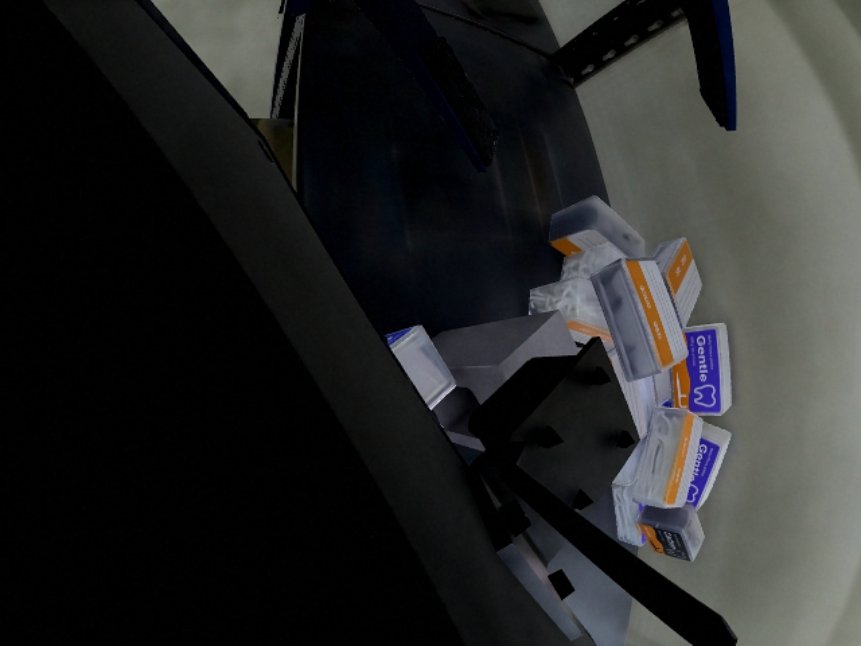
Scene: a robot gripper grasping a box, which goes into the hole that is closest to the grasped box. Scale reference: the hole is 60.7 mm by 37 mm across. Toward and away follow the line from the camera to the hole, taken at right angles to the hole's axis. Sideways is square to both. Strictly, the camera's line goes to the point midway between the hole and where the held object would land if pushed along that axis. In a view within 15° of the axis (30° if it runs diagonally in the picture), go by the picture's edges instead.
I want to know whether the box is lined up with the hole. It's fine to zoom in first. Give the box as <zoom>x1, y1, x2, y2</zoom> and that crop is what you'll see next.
<zoom>250, 120, 630, 500</zoom>
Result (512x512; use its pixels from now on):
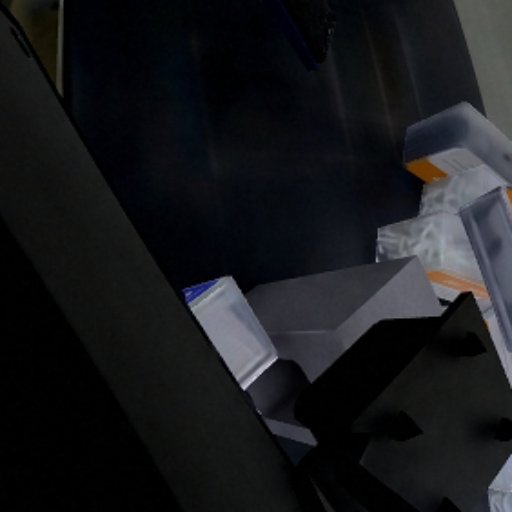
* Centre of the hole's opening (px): (277, 392)
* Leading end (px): (219, 319)
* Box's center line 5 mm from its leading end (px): (210, 327)
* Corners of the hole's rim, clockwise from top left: (222, 354), (297, 359), (343, 437), (262, 417)
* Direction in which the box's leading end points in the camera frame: [0.67, -0.51, 0.54]
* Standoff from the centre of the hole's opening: 4.8 mm
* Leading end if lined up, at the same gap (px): (268, 400)
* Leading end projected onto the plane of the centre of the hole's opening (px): (228, 313)
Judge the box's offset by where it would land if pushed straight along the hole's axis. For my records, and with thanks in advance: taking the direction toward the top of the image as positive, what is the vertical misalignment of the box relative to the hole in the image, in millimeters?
+37.3 mm
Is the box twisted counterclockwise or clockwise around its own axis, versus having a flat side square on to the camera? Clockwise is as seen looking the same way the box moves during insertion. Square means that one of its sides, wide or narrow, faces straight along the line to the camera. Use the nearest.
Clockwise
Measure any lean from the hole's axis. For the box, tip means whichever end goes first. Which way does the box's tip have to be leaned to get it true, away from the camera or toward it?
Toward
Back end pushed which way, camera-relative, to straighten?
Away from the camera.
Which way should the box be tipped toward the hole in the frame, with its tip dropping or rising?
dropping
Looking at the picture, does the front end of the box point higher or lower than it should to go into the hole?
higher
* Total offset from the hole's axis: 39.7 mm
